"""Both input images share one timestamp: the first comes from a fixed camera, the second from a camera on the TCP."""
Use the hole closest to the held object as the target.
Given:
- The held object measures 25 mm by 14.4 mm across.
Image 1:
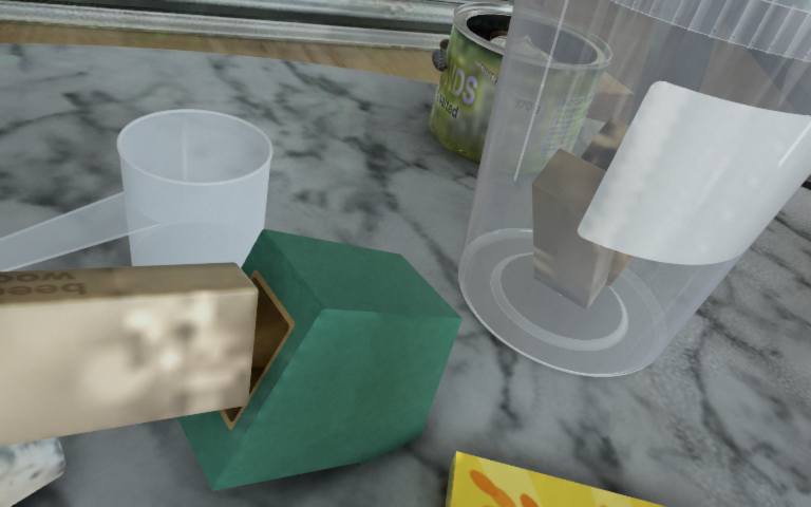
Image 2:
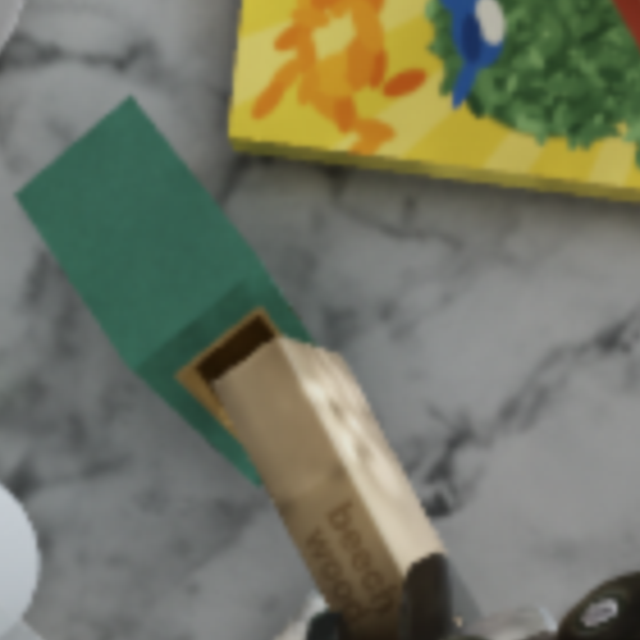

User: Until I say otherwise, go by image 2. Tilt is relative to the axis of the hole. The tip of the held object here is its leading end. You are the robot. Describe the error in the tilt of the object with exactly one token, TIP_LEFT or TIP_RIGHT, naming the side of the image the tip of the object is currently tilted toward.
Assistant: TIP_RIGHT

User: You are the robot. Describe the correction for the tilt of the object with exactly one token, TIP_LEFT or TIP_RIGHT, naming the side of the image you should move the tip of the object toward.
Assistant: TIP_LEFT

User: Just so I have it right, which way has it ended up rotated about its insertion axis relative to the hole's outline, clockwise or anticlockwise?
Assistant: Anticlockwise

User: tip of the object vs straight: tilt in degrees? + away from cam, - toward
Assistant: -18°

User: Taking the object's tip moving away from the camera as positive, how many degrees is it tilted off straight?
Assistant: -18°

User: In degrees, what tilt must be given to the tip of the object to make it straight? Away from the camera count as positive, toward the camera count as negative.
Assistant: +18°

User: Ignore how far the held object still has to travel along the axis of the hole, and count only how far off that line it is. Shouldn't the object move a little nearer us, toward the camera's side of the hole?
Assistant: No

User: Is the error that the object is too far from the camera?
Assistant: No

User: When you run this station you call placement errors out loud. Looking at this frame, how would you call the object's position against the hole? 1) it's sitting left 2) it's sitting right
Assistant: 2

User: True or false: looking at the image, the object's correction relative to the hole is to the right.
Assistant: False

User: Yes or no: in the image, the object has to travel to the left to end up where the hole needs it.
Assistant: Yes
